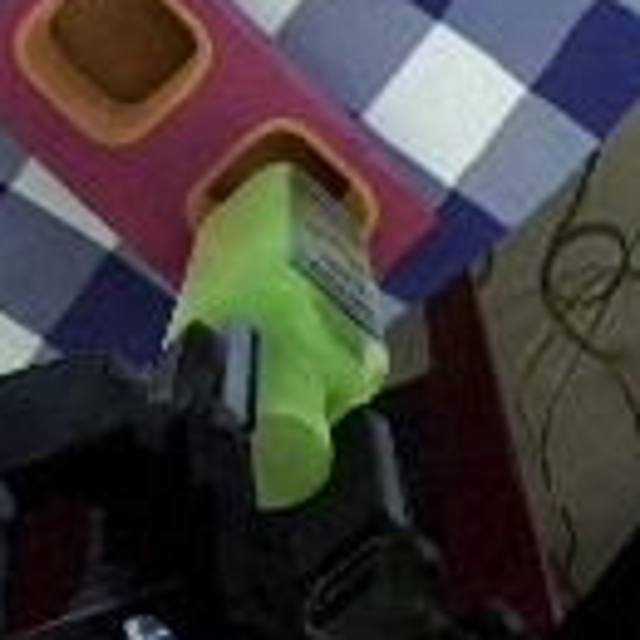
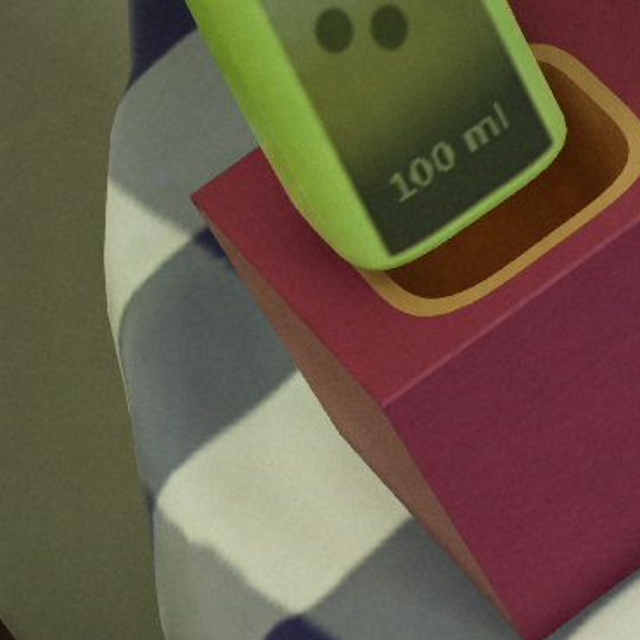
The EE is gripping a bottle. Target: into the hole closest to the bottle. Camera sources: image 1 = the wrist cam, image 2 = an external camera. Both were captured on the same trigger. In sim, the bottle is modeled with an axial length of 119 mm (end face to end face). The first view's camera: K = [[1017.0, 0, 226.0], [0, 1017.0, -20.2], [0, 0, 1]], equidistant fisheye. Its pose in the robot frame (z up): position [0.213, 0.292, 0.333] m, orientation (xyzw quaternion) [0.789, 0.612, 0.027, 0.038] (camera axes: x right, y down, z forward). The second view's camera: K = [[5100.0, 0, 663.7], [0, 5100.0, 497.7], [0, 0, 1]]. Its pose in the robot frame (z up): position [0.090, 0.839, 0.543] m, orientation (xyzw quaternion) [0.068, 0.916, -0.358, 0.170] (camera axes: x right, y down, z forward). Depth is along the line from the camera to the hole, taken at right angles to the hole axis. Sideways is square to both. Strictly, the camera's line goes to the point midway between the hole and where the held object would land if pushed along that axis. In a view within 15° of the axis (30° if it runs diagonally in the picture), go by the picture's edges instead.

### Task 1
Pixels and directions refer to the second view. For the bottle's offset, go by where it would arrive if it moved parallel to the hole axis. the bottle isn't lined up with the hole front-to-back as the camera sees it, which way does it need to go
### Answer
forward, toward the camera

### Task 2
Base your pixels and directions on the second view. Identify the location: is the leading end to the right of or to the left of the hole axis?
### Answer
Left

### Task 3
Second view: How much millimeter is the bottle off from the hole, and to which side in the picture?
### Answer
5.9 mm to the left

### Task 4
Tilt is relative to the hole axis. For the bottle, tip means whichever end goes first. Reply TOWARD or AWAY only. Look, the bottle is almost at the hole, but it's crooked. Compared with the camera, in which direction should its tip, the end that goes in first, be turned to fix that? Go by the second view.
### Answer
AWAY

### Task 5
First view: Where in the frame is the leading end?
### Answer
(281, 240)

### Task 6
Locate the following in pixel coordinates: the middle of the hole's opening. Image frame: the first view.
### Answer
(282, 212)

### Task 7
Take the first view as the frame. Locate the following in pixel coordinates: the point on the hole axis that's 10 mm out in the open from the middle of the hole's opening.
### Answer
(284, 223)

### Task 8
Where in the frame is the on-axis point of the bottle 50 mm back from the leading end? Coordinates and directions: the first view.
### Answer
(278, 315)

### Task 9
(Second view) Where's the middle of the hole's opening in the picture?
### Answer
(481, 177)

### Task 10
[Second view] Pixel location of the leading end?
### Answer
(429, 165)

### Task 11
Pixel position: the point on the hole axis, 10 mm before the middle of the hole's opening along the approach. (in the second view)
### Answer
(455, 131)

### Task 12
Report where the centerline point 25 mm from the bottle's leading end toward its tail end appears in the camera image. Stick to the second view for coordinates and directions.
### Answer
(363, 44)

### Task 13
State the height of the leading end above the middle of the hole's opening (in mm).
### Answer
3.1 mm

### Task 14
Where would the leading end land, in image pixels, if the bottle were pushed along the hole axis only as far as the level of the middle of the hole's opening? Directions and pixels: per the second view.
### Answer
(437, 179)

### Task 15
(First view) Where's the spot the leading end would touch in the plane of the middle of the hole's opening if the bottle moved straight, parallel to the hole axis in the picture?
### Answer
(280, 237)
